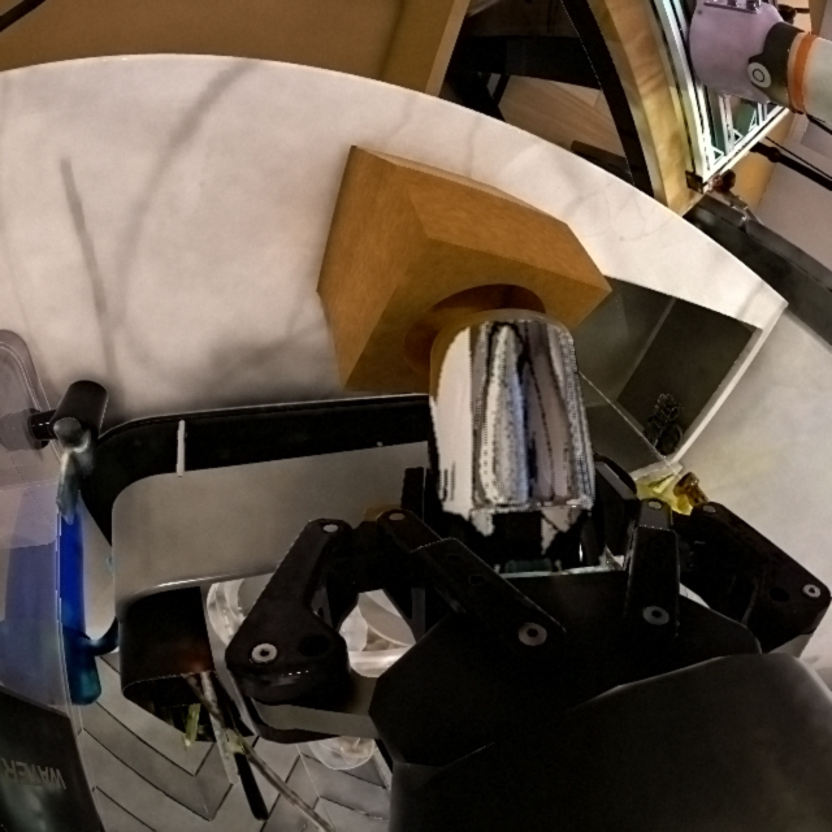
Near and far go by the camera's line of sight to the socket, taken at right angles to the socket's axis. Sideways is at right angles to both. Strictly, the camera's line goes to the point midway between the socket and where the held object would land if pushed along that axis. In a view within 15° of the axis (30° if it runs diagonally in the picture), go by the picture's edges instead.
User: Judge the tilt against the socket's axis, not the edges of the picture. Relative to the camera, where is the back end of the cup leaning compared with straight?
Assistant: Away from the camera
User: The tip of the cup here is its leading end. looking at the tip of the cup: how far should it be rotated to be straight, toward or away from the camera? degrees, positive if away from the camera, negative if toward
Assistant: +7°
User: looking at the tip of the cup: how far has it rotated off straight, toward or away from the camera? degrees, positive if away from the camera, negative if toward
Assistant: -7°
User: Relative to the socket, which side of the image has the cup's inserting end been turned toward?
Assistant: Right
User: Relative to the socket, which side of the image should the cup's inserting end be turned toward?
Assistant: Left
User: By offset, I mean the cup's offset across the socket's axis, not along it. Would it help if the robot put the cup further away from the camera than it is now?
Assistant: Yes
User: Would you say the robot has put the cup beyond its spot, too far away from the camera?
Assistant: No
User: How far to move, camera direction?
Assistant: 5.3 mm away from the camera.
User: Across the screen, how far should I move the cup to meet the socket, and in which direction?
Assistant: 9.6 mm to the left
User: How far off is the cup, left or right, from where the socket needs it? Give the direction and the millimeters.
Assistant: 9.6 mm right
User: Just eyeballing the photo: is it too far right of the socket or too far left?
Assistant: It's too far right.
